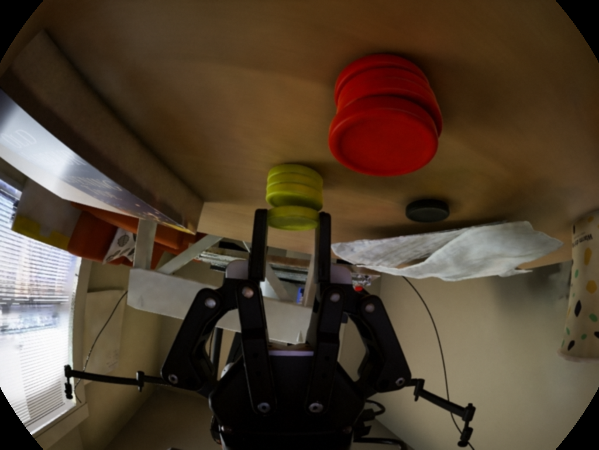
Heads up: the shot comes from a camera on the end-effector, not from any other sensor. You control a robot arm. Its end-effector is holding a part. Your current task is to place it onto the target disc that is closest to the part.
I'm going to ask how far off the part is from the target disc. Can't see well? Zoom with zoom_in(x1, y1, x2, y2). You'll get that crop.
zoom_in(240, 150, 350, 260)
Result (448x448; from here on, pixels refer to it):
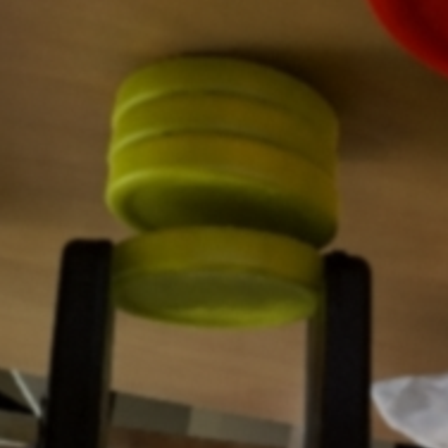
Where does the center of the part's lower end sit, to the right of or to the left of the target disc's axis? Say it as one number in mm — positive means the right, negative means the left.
0.4
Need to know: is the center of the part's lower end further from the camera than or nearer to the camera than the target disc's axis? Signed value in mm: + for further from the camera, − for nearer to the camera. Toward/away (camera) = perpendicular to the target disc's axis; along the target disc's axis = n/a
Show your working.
Leading end at (216, 263), target disc at (220, 222)
Gap along the axis ≈ 3.9 mm
Pushed straight on, it lands at (220, 237)
Its miss has a component of 14.5 px further from the camera
Scale that way ≈ 2.52 px/mm
Offset = 14.5 / 2.52 = 5.8 mm
So: 5.8
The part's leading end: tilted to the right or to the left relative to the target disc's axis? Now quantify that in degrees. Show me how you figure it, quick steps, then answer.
Leading end at (216, 263)
10 mm back along its center line: (214, 333)
If it were straight, that would be at (205, 332)
The difference has a component of 8.7 px to the right
At about 7.32 px/mm, that's 8.7 / 7.32 = 1.2 mm
Its rear end leans asin(1.2 / 10) = 7° that way, so its leading end points to the left
So: Left, 7 deg
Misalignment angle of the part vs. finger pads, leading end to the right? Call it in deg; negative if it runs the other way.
0
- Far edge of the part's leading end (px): (211, 295)
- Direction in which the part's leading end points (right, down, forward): [0.03, -0.96, 0.27]
